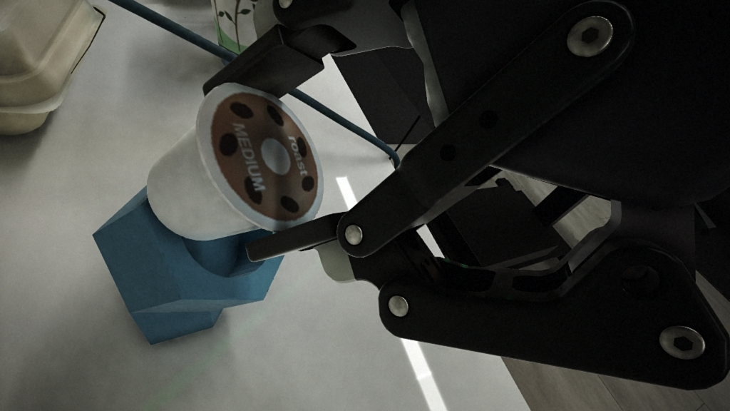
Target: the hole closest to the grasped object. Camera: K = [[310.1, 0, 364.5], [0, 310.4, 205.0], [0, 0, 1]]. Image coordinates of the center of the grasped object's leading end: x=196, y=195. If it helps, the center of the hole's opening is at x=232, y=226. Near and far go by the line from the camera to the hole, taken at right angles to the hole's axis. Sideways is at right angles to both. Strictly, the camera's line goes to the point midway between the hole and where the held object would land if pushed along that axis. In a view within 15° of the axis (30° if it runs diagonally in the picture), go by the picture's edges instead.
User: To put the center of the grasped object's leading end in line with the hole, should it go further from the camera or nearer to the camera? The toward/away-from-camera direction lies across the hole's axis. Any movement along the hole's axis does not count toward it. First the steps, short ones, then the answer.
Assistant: Leading end at x=196, y=195, hole at x=232, y=226
Gap along the axis ≈ 2.6 mm
Pushed straight in, it lands at x=193, y=197
Its miss has a component of 20.0 px nearer to the camera
Scale that way ≈ 2.1 px/mm
Offset = 20.0 / 2.1 = 9.5 mm
Answer: further
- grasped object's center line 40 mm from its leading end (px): x=265, y=160
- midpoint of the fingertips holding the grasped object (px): x=242, y=174
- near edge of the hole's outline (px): x=187, y=250
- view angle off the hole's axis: 38 degrees
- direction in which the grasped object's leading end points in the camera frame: [-0.83, 0.28, 0.47]
